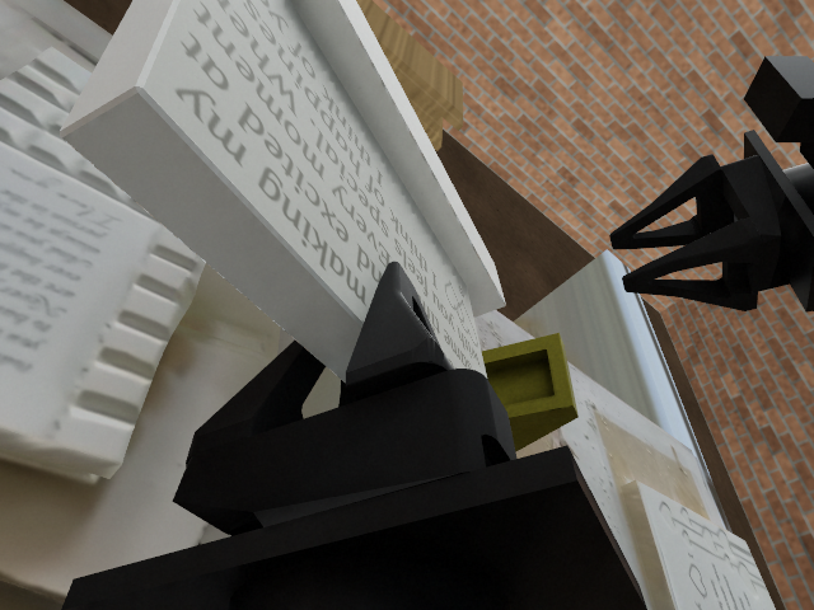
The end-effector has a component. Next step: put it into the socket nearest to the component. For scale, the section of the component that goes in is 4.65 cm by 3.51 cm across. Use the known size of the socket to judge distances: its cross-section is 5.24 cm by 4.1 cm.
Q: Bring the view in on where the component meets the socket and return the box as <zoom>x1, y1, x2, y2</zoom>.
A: <zoom>310, 30, 790, 510</zoom>
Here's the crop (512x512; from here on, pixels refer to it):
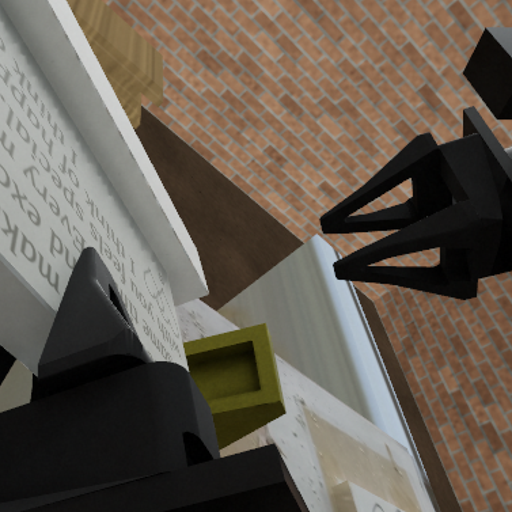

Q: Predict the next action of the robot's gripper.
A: Tilt the component's tail end 3.9° away from the camera, pivoting on its leading end. Turn it 6.0° clockwise, as seen from its tail end. Shift the component 2.9 mm right. Then guide it straight in.

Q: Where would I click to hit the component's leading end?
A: [165, 285]

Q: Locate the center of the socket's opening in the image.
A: [219, 372]

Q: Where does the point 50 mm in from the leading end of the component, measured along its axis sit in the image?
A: [131, 232]

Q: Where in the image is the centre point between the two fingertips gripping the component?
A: [69, 276]

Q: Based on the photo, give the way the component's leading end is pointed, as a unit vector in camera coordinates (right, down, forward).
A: [0.43, 0.55, 0.72]

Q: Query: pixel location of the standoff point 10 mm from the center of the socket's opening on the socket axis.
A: [215, 364]

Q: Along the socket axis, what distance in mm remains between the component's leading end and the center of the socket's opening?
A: 102.6 mm

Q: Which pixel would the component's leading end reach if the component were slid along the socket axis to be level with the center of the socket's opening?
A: [216, 376]
